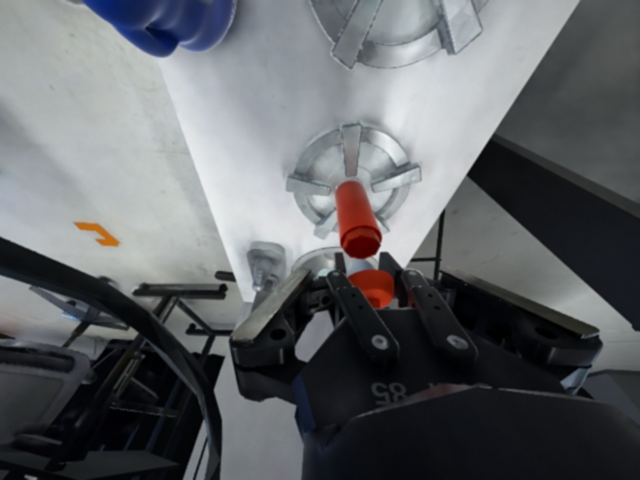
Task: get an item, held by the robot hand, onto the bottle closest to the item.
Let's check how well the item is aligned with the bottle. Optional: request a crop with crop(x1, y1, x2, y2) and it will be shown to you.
crop(310, 220, 420, 330)
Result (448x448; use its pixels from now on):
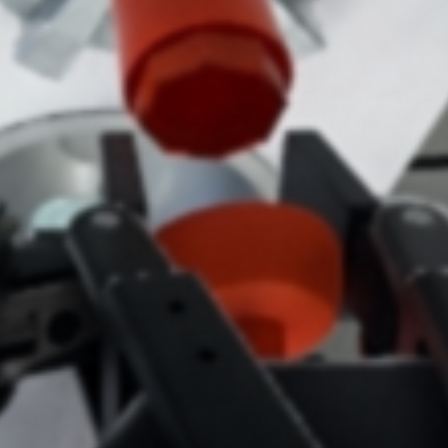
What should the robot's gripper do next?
Move the item 5.4 mm towards the camera. Then guide it straight on.
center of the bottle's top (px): (212, 113)
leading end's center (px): (234, 262)
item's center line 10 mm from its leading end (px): (243, 314)
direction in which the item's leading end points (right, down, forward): [0.02, -0.70, 0.72]
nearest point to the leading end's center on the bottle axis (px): (232, 244)
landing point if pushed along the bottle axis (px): (214, 131)
